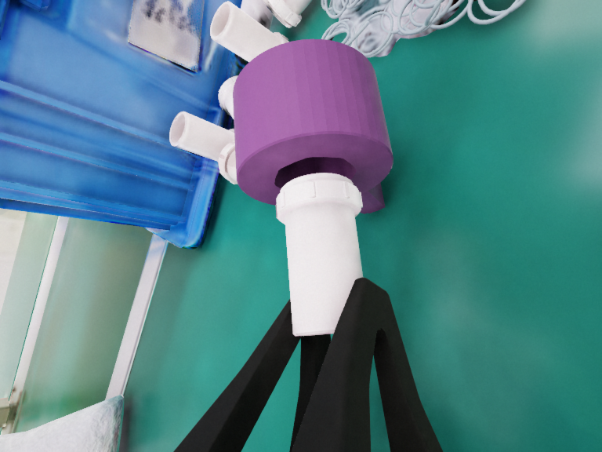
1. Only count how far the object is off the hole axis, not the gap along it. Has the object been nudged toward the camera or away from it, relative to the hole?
Toward it
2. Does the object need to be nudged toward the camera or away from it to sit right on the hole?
Away from it
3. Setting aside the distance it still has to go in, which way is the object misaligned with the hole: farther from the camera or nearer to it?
Nearer
